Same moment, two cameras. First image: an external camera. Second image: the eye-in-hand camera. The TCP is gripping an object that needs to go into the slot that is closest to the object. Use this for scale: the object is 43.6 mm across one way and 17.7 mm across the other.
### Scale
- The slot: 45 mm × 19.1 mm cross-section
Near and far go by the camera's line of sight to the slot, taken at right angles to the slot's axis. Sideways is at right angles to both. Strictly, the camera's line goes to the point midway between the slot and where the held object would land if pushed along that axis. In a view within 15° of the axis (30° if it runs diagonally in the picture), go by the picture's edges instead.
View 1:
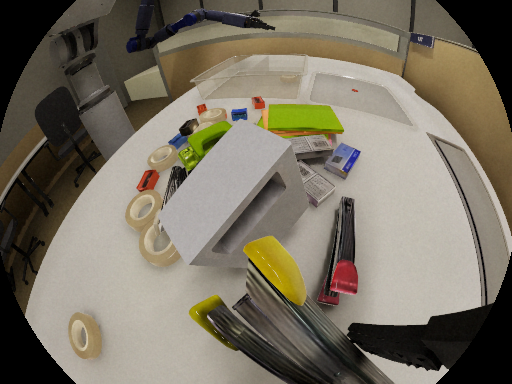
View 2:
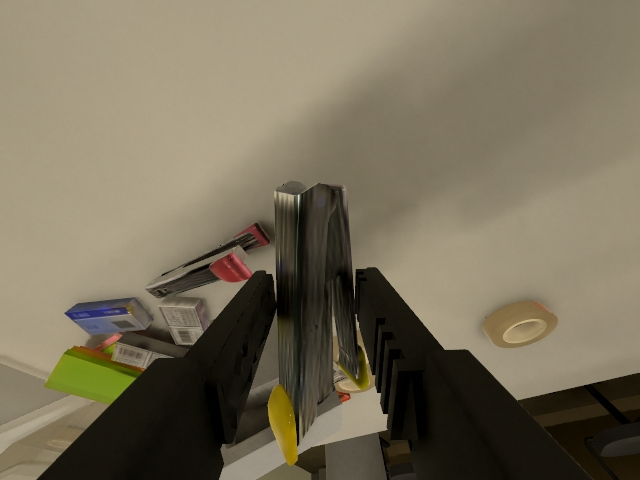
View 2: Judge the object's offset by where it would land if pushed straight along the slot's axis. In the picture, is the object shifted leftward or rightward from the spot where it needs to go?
It's shifted rightward.
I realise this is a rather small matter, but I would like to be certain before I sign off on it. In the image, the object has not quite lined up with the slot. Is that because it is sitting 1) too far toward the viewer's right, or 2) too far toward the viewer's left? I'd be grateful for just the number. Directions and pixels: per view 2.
1
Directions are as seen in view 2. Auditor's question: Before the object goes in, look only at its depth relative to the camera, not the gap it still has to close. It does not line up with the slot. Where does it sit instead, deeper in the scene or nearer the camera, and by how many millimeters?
Nearer the camera, 15.0 mm
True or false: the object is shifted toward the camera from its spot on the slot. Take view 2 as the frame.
True
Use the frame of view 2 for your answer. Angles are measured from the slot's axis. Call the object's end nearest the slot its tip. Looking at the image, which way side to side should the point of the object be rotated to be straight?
Right
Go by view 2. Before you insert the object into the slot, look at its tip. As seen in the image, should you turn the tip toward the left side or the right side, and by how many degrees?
The right side, 3 degrees
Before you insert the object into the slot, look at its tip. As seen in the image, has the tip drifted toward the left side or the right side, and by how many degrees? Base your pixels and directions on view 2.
The left side, 3 degrees
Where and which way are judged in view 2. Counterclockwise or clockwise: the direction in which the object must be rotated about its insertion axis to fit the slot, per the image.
clockwise
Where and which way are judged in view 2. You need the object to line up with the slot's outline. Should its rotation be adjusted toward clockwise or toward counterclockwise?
It should be adjusted toward clockwise.
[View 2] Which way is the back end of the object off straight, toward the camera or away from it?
Away from the camera, by 8°.
